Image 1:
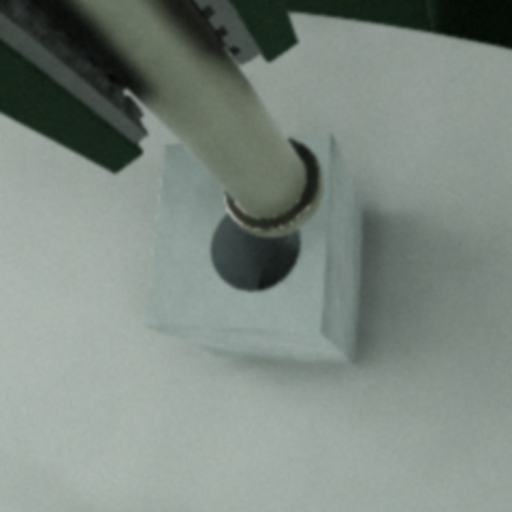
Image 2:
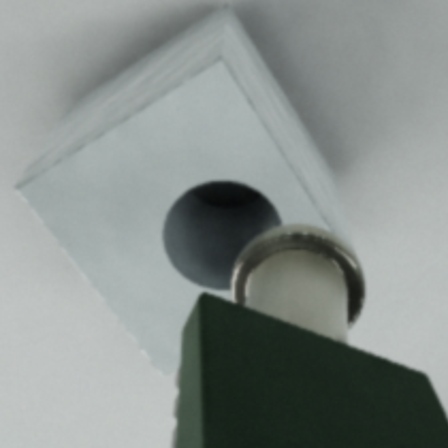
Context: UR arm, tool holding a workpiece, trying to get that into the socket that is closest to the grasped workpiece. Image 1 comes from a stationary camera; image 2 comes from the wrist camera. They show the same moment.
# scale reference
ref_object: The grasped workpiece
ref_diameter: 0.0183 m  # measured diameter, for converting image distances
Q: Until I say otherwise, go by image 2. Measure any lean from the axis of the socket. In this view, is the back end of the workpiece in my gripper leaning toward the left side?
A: Yes

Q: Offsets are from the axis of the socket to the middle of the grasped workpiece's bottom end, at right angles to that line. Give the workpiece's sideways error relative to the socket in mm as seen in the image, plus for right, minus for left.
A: +11.6 mm

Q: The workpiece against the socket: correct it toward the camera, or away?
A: away
